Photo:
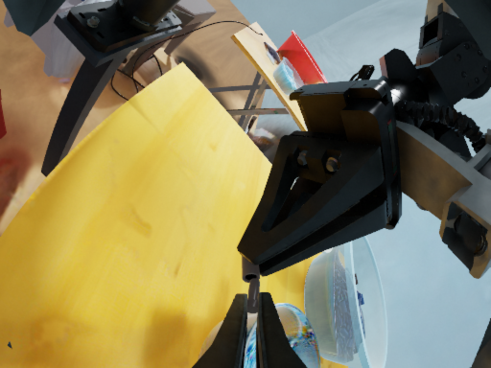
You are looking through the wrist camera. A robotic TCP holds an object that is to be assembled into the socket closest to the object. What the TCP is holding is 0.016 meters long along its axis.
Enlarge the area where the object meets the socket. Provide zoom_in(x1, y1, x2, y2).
zoom_in(200, 230, 300, 330)
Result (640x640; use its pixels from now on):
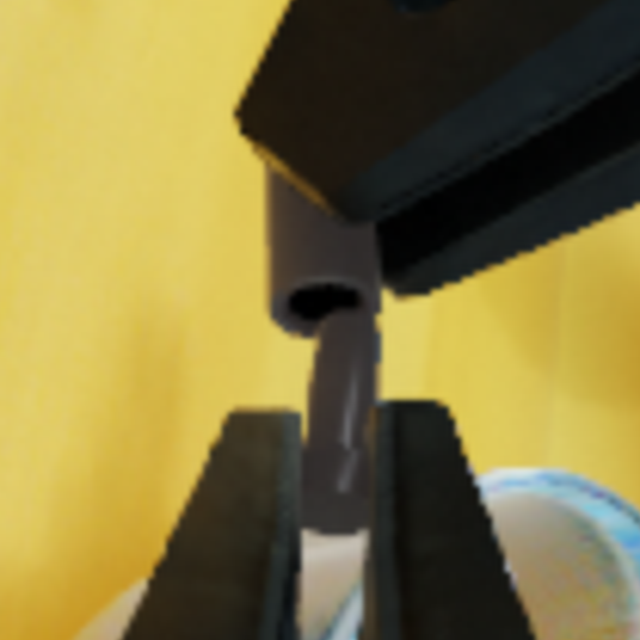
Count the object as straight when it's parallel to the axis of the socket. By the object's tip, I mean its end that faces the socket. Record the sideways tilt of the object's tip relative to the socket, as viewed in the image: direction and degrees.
Right, 6°
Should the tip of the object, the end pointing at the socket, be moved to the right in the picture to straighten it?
No
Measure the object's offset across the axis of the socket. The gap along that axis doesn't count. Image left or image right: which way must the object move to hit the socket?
Image left
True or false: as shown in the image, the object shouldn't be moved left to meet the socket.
False
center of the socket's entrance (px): (325, 308)
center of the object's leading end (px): (349, 328)
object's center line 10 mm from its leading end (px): (339, 440)
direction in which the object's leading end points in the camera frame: [0.10, -0.49, 0.87]
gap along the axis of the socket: 1.9 mm
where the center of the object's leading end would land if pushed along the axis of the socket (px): (349, 307)
